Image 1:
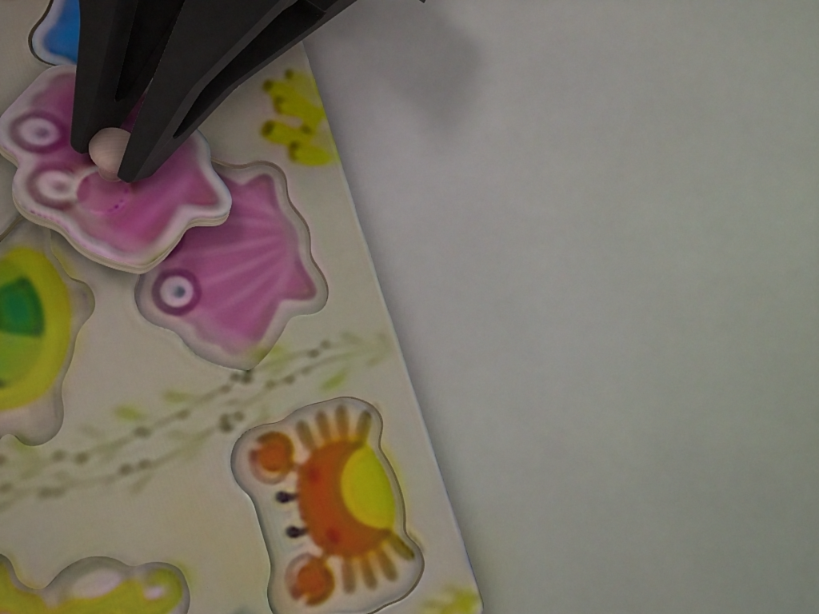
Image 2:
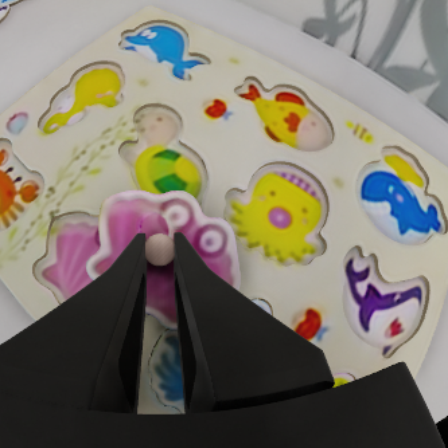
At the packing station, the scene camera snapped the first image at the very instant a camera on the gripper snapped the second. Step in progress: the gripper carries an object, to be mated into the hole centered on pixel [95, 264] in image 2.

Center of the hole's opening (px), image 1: (221, 255)
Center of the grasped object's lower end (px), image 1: (113, 167)
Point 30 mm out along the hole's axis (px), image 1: (222, 223)
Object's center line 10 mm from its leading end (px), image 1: (115, 142)
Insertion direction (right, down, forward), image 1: [-0.22, 0.22, 0.95]
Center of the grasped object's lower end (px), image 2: (164, 255)
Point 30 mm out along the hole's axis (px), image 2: (77, 249)
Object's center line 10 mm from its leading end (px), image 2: (165, 258)
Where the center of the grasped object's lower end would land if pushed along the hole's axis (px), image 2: (165, 263)
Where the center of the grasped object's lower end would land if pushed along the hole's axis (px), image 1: (120, 193)
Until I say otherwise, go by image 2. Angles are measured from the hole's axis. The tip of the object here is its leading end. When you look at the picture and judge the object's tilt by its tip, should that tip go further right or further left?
The tip should go further right.
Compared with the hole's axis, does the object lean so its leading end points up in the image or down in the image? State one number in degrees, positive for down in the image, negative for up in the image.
-20
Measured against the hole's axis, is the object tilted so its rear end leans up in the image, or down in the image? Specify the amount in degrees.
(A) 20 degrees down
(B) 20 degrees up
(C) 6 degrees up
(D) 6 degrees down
A
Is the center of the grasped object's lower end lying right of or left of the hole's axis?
Right
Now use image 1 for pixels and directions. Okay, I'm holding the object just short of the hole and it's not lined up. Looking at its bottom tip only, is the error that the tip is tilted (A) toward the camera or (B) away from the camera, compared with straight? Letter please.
A
